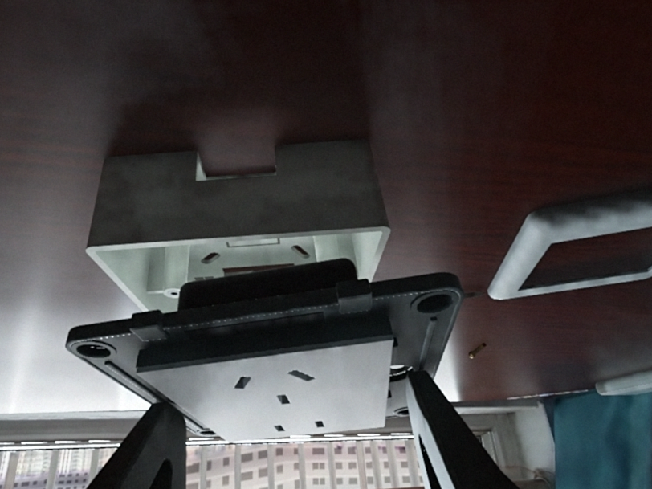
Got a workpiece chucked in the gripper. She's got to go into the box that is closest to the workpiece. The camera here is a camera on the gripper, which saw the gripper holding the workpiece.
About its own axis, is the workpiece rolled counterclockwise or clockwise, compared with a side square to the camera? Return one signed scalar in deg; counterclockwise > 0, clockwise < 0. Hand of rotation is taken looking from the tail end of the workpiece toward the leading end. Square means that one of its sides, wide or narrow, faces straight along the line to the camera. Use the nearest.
9

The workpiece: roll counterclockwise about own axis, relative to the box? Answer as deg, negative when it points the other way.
8

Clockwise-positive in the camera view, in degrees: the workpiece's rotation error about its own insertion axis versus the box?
-8°

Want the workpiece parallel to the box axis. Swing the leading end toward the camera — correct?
Yes

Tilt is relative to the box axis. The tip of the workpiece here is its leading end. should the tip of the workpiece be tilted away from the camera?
no

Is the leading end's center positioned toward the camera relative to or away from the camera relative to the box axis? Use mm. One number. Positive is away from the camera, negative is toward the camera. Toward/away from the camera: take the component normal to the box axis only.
-25.9

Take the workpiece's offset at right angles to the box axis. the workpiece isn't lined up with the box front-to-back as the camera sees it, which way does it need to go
back, away from the camera
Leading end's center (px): [282, 316]
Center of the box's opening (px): [253, 299]
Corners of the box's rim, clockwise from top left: [92, 250], [383, 230], [348, 328], [175, 340]
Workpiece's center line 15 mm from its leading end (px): [284, 361]
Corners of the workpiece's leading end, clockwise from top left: [179, 279], [351, 252], [357, 344], [236, 359]
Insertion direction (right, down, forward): [-0.06, -0.92, 0.39]
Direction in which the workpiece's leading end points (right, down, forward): [-0.05, -0.85, 0.53]

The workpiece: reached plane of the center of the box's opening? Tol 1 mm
No
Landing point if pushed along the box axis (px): [279, 266]
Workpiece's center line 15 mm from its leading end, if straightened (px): [285, 364]
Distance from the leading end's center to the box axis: 27.7 mm
